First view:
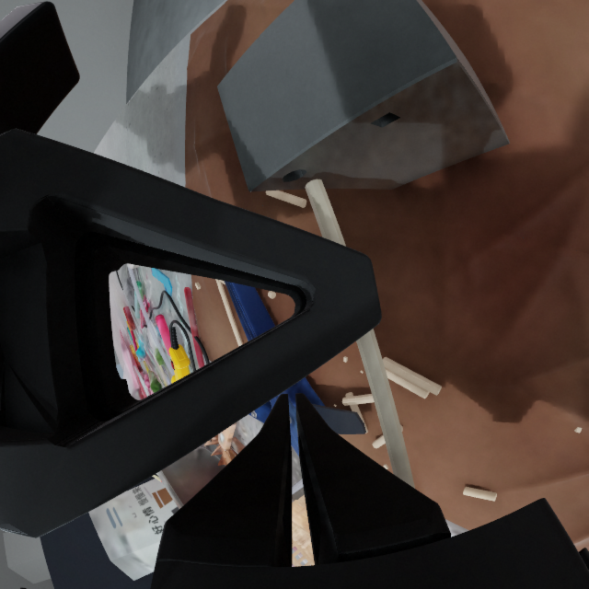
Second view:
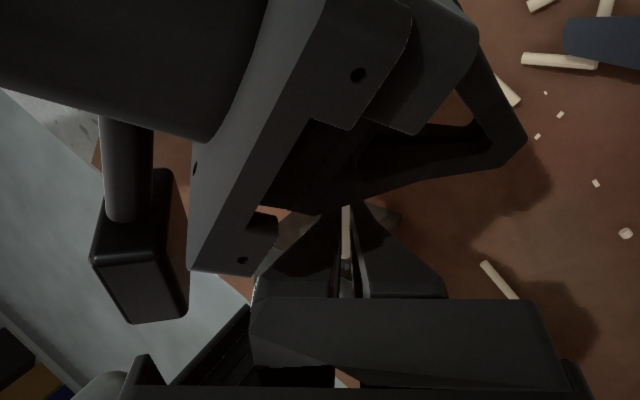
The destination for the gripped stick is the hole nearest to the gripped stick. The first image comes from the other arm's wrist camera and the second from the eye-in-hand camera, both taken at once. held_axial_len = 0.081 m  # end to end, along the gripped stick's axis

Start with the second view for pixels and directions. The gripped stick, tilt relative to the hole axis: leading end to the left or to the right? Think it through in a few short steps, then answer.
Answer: Leading end at [344, 256]
20 mm back along its center line: [344, 220]
If it were straight, that would be at [351, 219]
The difference has a component of 6.2 px to the left
At about 2.33 px/mm, that's 6.2 / 2.33 = 2.7 mm
Its rear end leans asin(2.7 / 20) = 8° that way, so its leading end points to the right
=> right
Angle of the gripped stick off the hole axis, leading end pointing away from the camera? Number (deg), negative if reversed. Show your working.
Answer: If it were straight, the gripped stick would be seen about 53° from end-on
It's seen about 50° from end-on
Its rear end leans 53 - 50 = 3° nearer to the camera, so its leading end points further from the camera
=> +3
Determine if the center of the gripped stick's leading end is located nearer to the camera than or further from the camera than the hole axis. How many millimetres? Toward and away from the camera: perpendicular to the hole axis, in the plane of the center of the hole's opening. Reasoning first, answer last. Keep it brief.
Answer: The second view: leading end at [344, 256], hole at [342, 266]
The first view: leading end at [313, 183], hole at [294, 175]
Let g be the gap along the axis, d the offset away from the second view's camera, and s the offset to the right in the second view
s ≈ 0.0 mm
In the second view it looks 4.5 mm out along the axis: 0.78 g + 0.62 d = 4.5
In the first view it looks 3.6 mm across the axis (right is positive): 0.87 d - 0.49 s = 3.6
Solving: g = 2.5 mm, d = 4.1 mm
=> 4.1 mm further
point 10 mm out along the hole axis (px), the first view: [308, 217]
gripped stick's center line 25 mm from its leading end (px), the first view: [349, 287]
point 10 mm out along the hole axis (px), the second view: [345, 248]
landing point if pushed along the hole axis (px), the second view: [343, 260]
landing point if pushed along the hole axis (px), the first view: [309, 173]
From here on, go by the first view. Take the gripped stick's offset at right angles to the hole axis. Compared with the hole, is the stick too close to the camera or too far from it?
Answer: Too far
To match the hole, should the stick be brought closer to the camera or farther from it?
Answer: Closer
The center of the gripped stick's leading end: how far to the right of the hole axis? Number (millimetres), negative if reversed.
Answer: +3.5
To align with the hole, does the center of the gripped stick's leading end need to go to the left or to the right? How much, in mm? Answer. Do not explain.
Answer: 3.5 mm left
